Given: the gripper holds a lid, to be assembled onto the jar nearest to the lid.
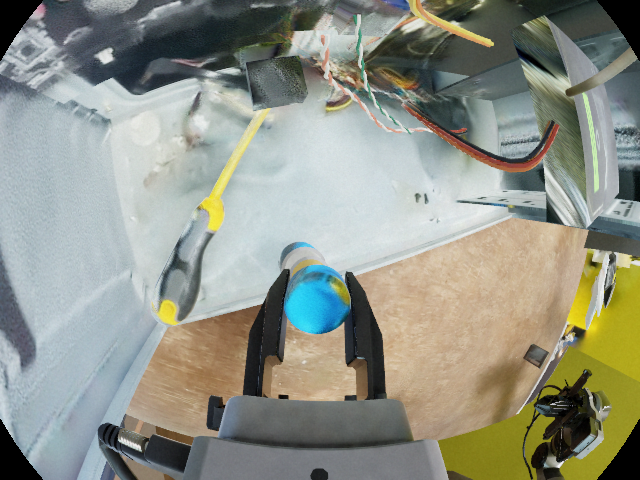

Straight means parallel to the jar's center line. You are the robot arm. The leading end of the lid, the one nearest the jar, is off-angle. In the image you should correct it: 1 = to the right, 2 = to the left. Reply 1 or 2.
2
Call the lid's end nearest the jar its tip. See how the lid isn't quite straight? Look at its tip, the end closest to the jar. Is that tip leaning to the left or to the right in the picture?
Right
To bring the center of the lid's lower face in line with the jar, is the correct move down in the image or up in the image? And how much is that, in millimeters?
Up, 3 mm
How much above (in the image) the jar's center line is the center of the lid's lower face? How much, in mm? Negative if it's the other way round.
-3
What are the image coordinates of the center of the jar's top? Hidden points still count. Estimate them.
(309, 277)
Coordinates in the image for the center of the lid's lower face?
(317, 292)
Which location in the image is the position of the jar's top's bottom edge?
(310, 297)
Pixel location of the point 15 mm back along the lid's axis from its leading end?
(317, 304)
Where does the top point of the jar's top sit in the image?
(309, 255)
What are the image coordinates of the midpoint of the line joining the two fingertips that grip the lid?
(317, 271)
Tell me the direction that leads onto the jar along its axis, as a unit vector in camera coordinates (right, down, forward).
[-0.26, -0.17, 0.95]
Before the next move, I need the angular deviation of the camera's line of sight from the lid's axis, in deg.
22°
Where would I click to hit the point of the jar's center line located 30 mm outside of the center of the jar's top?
(323, 294)
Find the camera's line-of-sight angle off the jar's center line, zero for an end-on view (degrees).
22°
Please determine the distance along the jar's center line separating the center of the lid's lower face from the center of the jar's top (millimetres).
20 mm
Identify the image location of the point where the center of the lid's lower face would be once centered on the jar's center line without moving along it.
(317, 287)
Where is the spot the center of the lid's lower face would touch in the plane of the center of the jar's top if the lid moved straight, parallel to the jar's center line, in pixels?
(309, 281)
